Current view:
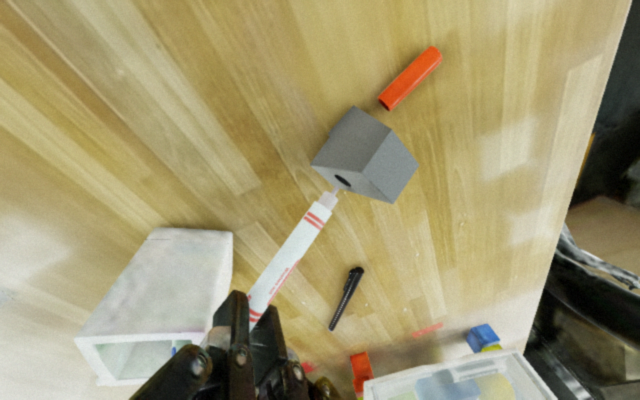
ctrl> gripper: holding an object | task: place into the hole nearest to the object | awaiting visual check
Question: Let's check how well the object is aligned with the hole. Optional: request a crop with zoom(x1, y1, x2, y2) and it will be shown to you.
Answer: zoom(270, 150, 370, 250)
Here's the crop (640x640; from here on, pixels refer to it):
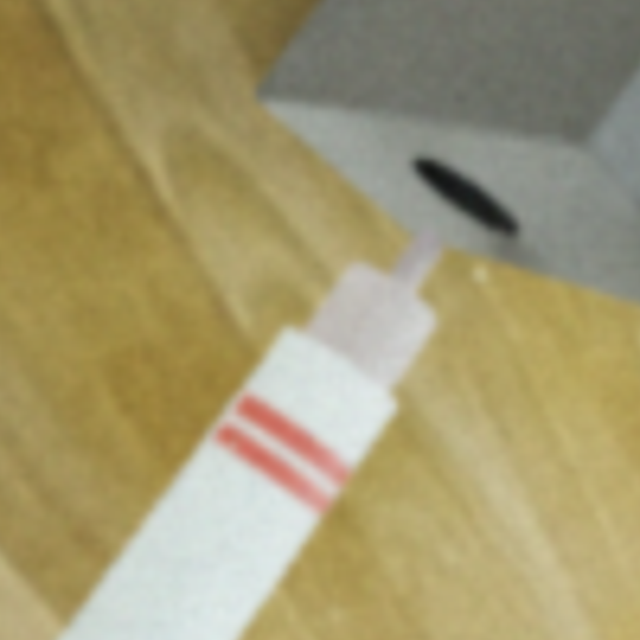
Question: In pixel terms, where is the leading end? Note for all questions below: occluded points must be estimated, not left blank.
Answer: (436, 233)
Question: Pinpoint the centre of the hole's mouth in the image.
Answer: (465, 196)
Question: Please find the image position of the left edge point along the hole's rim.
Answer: (412, 159)
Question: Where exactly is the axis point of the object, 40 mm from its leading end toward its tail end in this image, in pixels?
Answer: (212, 549)
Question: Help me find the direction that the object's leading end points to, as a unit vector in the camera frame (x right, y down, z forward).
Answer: [0.58, -0.80, 0.15]
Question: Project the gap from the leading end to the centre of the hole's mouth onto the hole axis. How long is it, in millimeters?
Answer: 4.3 mm
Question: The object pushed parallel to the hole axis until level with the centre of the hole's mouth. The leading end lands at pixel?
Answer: (459, 200)
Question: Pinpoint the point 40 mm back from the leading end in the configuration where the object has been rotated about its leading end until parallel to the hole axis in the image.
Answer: (213, 548)
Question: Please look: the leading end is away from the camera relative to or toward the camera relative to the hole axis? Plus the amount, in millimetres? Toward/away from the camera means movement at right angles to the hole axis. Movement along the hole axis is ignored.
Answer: Hard to tell from this view: probably between 4.0 mm toward and 9.0 mm away. I'd look again from closer, or from another side.
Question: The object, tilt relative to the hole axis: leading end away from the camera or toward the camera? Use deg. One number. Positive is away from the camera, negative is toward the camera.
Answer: 3
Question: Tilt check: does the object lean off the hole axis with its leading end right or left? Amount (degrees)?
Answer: 0°
